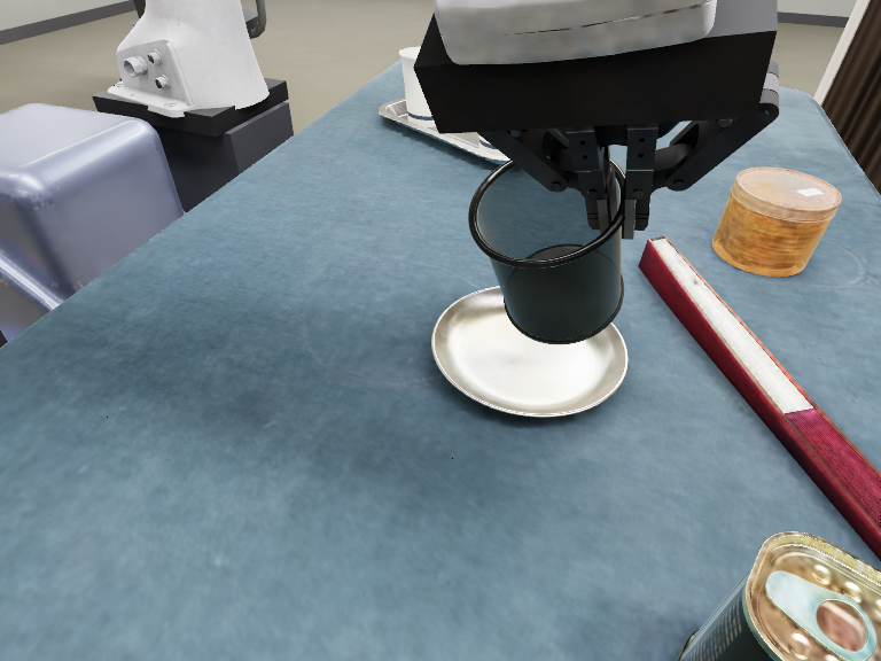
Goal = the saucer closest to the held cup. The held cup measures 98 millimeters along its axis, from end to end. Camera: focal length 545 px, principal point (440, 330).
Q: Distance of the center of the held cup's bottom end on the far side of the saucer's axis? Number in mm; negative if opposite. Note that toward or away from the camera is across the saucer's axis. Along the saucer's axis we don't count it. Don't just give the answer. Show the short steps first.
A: Bottom at (562, 293), saucer at (528, 341)
Gap along the axis ≈ 28.6 mm
Pushed straight in, it lands at (556, 324)
Its miss has a component of 22.2 px away from the camera
Scale that way ≈ 0.86 px/mm
Offset = 22.2 / 0.86 = 25.8 mm
=> 25.8
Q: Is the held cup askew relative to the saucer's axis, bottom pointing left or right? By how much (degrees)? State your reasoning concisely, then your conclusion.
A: Bottom at (562, 293)
50 mm back along its center line: (553, 250)
If it were straight, that would be at (574, 232)
The difference has a component of 18.1 px left
At about 1.56 px/mm, that's 18.1 / 1.56 = 11.6 mm
Its rear end leans asin(11.6 / 50) = 13° that way, so its bottom points right
=> right, 13°
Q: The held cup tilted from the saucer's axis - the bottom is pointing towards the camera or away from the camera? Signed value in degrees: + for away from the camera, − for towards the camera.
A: 22
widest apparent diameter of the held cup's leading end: 121 px
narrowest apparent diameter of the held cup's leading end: 97 px
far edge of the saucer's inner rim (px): (539, 288)
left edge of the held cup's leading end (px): (505, 291)
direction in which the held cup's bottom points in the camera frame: [0.30, 0.50, 0.81]
